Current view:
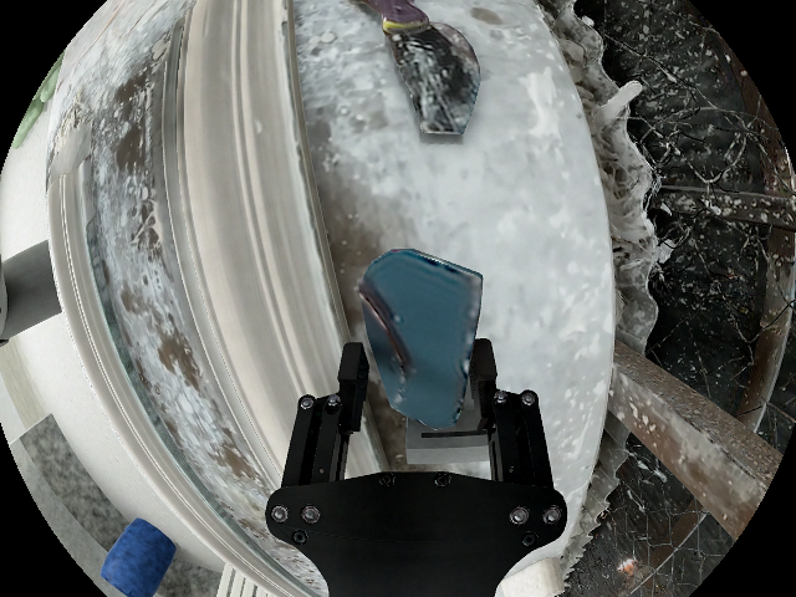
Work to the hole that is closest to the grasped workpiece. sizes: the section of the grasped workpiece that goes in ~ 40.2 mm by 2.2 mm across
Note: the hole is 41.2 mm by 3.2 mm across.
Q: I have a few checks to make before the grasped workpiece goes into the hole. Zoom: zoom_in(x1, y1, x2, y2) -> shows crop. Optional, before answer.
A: zoom_in(320, 220, 600, 500)
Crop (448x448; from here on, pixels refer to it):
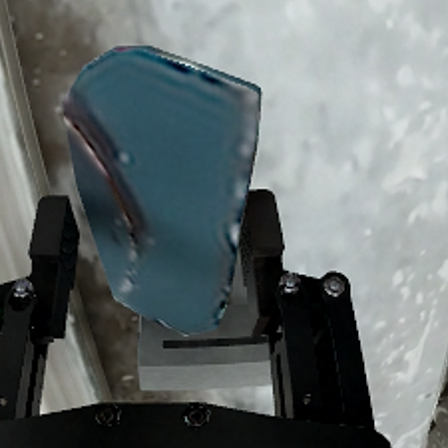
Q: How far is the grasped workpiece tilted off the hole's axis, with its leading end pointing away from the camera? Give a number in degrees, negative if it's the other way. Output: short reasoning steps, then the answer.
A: If it were straight, the grasped workpiece would be seen about 23° from end-on
It's seen about 24° from end-on
Its rear end leans 24 - 23 = 1° away from the camera, so its leading end points towards the camera
So: -1
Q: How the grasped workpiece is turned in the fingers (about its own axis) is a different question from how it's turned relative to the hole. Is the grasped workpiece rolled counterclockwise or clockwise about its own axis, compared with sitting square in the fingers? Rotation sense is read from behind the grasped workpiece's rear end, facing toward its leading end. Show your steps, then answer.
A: Across its leading end, its midline runs from (133, 310) to (187, 335)
Square in the fingers, that would run from (129, 322) to (190, 322)
So it's rolled about 29° clockwise
So: clockwise
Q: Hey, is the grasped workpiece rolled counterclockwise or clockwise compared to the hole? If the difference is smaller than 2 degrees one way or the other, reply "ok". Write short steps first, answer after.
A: Across its leading end, its midline runs from (133, 310) to (187, 335)
Matched to the hole, that would run from (129, 323) to (190, 322)
So it's rolled about 29° clockwise
So: clockwise
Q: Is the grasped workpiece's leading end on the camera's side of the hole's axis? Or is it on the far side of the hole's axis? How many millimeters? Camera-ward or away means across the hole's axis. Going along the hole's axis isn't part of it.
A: 3.6 mm to the far side
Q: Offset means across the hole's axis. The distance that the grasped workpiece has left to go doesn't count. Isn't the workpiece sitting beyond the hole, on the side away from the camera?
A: Yes
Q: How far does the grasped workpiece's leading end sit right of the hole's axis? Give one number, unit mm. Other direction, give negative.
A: -22.6
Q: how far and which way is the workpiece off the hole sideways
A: 22.6 mm left
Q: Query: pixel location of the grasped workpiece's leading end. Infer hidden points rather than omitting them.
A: (159, 323)
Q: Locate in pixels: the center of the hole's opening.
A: (221, 342)
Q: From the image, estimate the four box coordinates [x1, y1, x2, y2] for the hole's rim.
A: [162, 335, 278, 348]
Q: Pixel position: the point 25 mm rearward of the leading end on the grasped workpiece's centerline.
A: (160, 290)
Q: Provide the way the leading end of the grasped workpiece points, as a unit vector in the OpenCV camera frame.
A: [0.06, 0.75, 0.66]
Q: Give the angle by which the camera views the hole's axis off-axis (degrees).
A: 22
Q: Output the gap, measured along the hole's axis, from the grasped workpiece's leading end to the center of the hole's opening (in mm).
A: 1.4
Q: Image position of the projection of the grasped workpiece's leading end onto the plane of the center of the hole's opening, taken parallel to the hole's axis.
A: (159, 324)
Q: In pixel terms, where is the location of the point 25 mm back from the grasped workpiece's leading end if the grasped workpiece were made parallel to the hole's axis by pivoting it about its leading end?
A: (160, 292)
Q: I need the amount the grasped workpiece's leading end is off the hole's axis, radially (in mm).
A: 22.9
